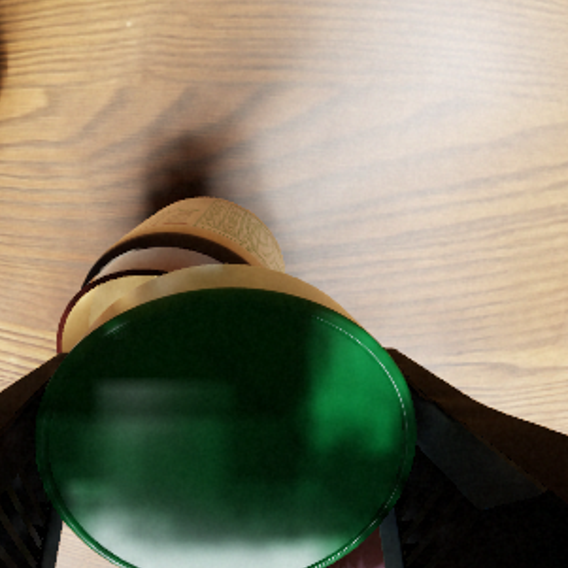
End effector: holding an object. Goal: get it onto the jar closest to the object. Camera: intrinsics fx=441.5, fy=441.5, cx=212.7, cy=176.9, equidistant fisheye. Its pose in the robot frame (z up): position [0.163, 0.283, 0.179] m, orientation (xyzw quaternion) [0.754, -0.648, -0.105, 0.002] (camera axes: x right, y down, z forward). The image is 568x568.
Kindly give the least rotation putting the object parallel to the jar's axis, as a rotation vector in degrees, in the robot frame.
[-8, -12, 0]

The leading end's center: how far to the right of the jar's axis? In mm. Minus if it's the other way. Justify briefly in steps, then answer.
Leading end at [224, 420], jar at [157, 372]
Gap along the axis ≈ 22.7 mm
Pushed straight on, it lands at [236, 364]
Its miss has a component of 72.2 px right
Scale that way ≈ 3.91 px/mm
Offset = 72.2 / 3.91 = 18.5 mm
Final answer: 18.5

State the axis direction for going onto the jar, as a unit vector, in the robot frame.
[0.00, 0.00, -1.00]

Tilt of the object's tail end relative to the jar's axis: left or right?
right

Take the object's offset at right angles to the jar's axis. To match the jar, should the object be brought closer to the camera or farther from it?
Farther

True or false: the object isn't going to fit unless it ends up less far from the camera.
False

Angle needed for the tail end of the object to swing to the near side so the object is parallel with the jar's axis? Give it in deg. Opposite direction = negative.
-13

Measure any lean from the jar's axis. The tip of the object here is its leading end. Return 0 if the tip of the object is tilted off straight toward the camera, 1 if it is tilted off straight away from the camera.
1

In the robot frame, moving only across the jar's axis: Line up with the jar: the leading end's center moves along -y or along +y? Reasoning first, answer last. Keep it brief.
Move right ≈ -18.5 mm, along [-0.16, -0.99, 0.00]
Move to the far side ≈ 10.8 mm, along [-0.99, 0.16, 0.00]
y: -18.5 × -0.99 + 10.8 × 0.16 = 20.0 mm
Final answer: +y
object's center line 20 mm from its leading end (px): [228, 475]
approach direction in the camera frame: [0.16, -0.14, 0.98]
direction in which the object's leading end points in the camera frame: [-0.01, 0.04, 1.00]
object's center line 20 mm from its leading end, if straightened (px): [208, 489]
